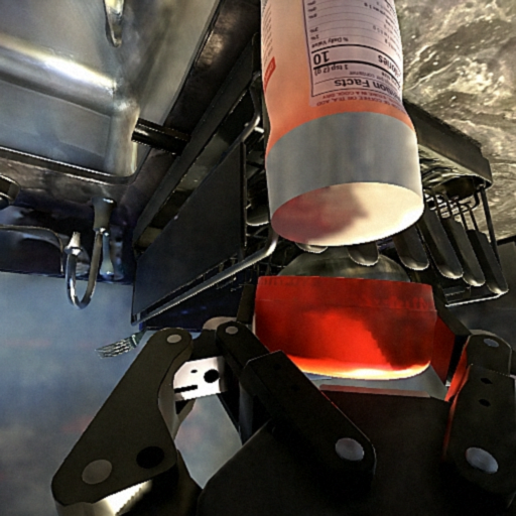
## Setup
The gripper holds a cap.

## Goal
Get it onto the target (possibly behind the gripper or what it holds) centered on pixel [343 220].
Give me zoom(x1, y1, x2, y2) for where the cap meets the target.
zoom(150, 70, 470, 390)
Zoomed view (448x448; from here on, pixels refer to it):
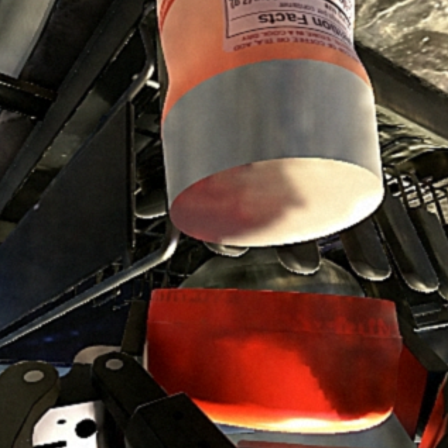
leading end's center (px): [266, 296]
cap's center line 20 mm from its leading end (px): [264, 360]
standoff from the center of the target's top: 28 mm
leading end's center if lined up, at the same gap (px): [279, 293]
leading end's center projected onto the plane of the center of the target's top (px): [259, 216]
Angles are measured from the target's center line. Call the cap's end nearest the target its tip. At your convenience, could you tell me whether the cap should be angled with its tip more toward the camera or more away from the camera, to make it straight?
Away
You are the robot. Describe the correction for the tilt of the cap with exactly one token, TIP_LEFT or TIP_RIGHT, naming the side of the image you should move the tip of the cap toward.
TIP_LEFT
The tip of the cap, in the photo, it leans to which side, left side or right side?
right
